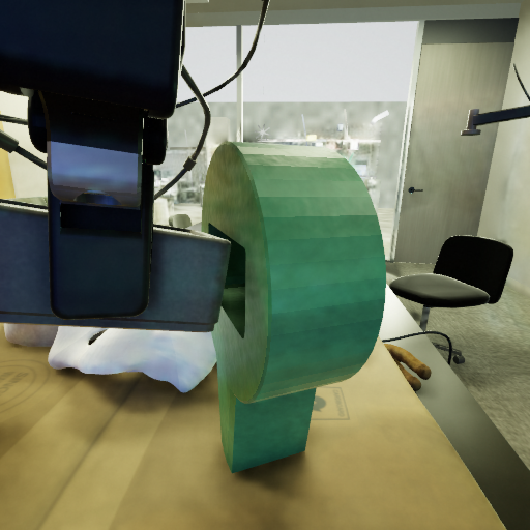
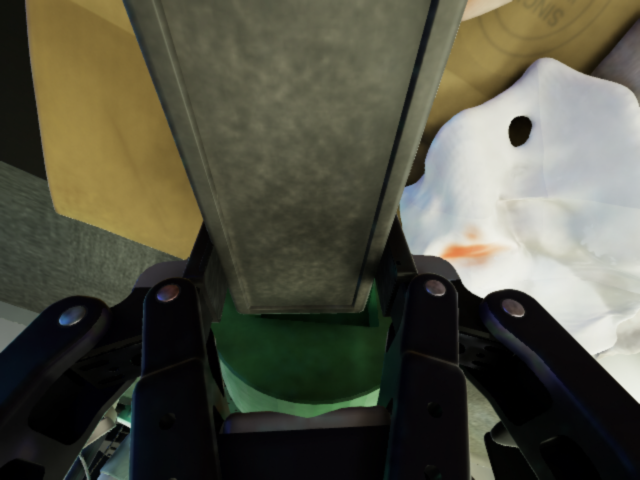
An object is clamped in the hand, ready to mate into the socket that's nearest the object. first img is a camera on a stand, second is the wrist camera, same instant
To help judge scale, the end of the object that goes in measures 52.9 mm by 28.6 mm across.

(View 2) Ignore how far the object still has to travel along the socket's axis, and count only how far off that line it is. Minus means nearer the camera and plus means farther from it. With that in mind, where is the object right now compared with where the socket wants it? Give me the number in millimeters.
-2.0 mm
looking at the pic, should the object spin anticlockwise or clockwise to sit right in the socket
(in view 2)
clockwise
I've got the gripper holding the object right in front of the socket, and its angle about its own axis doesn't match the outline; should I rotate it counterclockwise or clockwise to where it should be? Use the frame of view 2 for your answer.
Rotate it 6.5° clockwise.
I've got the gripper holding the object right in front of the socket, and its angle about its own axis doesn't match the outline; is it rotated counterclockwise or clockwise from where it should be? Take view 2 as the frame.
It's rotated 6.5° counterclockwise from where it should be.
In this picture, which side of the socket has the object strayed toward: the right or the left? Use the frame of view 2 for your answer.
It has strayed toward the left.
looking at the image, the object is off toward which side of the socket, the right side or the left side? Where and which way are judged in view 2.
the left side
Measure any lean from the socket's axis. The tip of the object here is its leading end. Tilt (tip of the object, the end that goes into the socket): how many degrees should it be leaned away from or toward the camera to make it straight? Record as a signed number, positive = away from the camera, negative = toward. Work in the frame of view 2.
-11.5°
